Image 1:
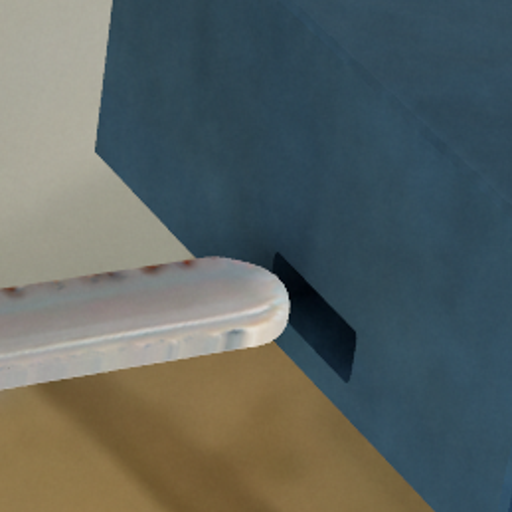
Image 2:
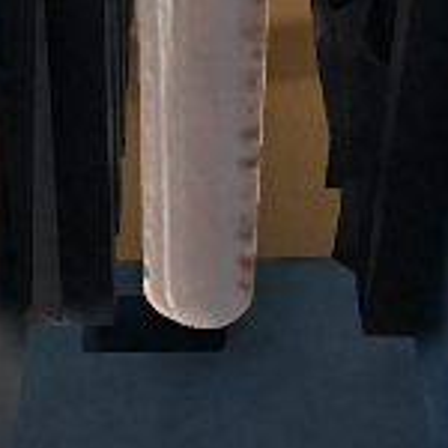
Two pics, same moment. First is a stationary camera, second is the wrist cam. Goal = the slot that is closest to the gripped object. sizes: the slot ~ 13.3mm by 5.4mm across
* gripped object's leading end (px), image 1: x=285, y=295
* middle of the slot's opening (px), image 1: x=311, y=317
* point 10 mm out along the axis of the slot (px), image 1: x=209, y=342
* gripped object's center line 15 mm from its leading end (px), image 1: x=120, y=321
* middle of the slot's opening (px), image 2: x=154, y=322
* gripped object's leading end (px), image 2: x=193, y=318
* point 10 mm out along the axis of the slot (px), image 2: x=139, y=252
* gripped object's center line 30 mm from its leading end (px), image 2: x=198, y=82
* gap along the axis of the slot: 0.3 mm
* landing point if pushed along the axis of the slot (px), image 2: x=194, y=320
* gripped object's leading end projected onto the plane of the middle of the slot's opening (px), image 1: x=288, y=294

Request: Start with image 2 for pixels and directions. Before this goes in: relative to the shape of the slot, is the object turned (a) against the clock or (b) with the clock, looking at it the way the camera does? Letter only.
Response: b

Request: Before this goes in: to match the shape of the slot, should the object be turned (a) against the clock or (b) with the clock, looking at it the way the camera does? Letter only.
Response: a

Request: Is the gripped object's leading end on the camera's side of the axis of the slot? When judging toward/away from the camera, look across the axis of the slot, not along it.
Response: yes

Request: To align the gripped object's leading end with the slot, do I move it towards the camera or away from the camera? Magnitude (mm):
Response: away, 0.8 mm

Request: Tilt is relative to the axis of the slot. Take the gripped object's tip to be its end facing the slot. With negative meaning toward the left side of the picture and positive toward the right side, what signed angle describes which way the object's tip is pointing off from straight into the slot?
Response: -7°

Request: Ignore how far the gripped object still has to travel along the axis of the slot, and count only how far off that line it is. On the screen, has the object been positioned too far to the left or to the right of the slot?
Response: It has been positioned too far to the right.

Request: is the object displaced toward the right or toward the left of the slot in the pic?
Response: toward the right

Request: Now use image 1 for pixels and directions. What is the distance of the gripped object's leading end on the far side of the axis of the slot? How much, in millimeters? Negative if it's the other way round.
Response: 2.9

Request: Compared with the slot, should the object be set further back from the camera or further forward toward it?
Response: Further forward
